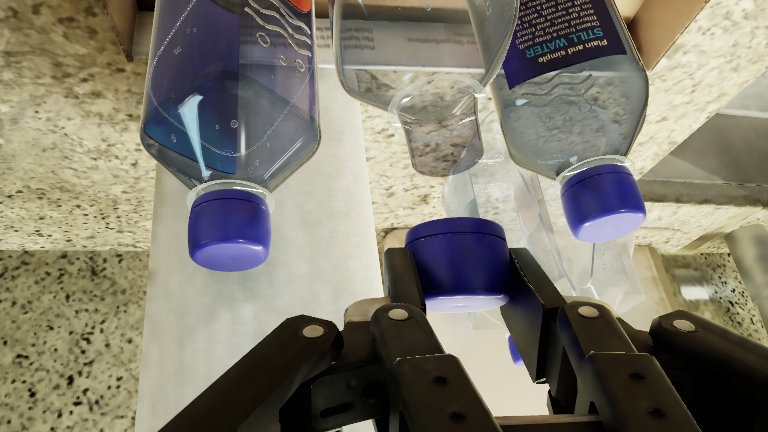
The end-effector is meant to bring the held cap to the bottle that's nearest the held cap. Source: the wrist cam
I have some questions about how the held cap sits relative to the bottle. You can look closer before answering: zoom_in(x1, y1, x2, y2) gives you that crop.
zoom_in(300, 90, 570, 360)
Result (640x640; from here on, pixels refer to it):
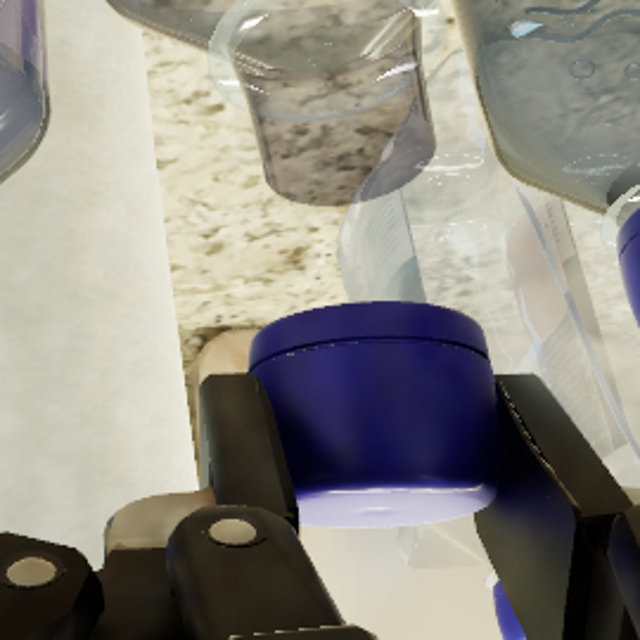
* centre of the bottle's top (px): [349, 160]
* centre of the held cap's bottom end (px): [365, 336]
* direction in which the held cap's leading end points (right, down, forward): [-0.02, -0.95, 0.32]
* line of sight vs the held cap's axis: 73°
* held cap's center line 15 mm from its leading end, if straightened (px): [387, 447]
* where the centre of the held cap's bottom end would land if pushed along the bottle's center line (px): [333, 172]
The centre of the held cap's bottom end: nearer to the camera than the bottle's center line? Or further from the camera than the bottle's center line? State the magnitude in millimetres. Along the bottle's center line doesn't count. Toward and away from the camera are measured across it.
2.2 mm further
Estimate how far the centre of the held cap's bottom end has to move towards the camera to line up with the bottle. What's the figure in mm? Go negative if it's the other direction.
2.2
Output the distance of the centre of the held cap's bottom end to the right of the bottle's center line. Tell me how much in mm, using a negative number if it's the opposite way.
-2.5
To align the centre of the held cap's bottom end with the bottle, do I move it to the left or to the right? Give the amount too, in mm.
2.5 mm right
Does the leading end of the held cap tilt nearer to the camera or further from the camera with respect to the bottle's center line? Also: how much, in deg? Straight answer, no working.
8° nearer
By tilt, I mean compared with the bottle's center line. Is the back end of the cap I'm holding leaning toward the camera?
No.
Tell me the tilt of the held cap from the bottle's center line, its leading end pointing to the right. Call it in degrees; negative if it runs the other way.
7
